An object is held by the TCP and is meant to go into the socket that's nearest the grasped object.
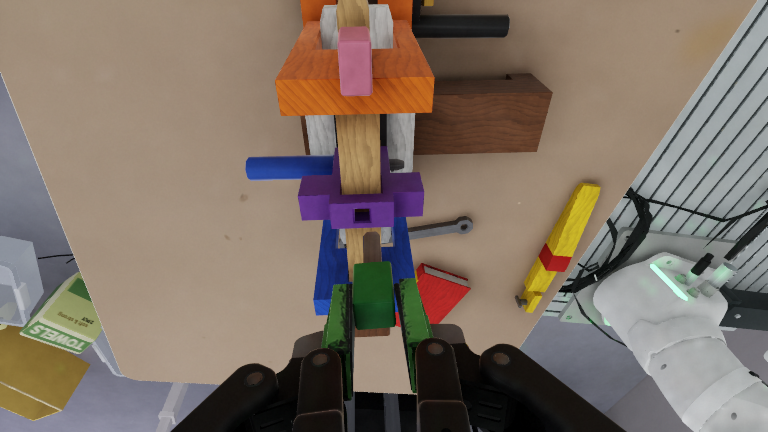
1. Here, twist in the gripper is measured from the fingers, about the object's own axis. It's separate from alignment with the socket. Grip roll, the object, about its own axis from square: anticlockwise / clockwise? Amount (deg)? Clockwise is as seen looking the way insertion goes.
2° anticlockwise
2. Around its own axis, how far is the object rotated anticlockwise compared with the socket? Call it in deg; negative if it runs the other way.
+3
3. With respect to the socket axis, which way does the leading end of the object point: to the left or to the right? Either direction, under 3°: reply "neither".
neither
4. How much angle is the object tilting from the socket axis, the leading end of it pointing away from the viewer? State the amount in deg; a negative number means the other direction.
+4
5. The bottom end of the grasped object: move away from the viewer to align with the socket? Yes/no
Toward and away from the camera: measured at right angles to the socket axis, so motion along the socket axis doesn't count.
Yes
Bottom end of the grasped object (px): (371, 235)
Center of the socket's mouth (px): (362, 215)
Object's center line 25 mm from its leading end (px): (373, 269)
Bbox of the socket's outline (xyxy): [353, 208, 370, 222]
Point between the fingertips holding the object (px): (374, 300)
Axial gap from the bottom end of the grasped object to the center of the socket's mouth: 27.3 mm
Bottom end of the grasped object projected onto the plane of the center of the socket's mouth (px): (370, 203)
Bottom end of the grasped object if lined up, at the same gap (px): (362, 248)
